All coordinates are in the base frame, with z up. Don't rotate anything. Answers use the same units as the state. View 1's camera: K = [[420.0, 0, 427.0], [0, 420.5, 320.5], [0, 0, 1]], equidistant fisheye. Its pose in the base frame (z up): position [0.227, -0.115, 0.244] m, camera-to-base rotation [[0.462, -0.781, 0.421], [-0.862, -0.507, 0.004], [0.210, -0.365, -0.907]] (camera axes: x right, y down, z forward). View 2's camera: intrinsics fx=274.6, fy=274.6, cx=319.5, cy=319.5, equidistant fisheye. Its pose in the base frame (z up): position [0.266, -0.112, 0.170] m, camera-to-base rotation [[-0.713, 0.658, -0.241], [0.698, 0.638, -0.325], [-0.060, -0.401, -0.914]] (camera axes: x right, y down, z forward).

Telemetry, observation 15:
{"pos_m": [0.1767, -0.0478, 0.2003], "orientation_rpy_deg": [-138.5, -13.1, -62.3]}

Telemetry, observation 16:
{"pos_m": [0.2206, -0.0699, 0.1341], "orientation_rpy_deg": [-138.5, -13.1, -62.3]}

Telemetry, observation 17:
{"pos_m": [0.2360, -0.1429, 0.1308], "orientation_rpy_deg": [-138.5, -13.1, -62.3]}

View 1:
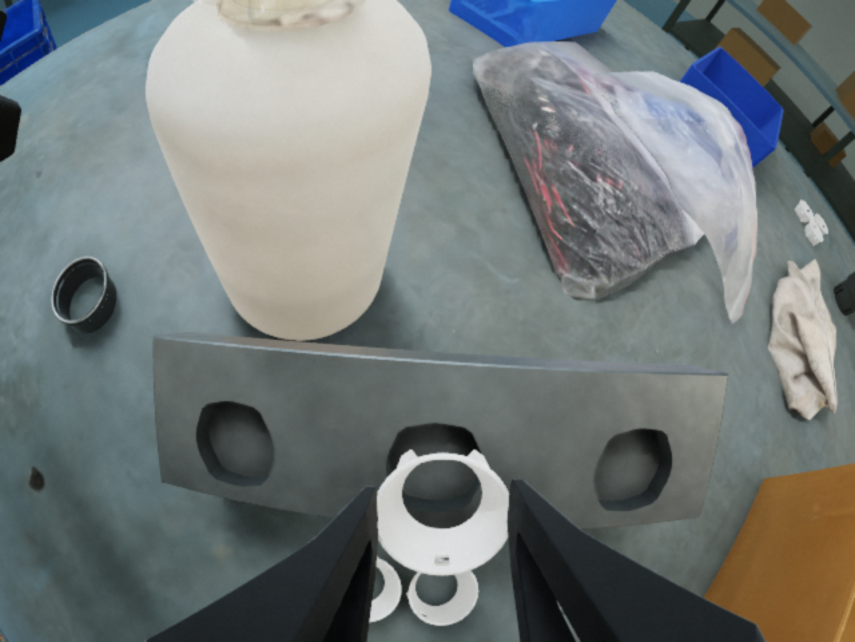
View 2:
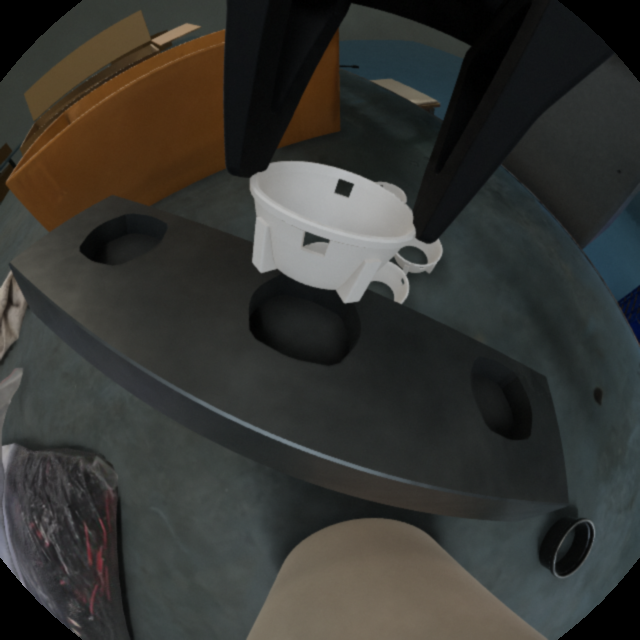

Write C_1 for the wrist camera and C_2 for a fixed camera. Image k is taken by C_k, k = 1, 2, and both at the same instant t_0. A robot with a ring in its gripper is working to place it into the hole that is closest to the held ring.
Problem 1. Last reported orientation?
[-138.5, -13.1, -62.3]
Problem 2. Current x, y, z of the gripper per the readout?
[0.2360, -0.1429, 0.1308]
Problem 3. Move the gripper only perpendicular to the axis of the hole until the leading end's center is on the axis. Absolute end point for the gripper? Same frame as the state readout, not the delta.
[0.2347, -0.1408, 0.1301]
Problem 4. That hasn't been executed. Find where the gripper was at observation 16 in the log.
[0.2206, -0.0699, 0.1341]
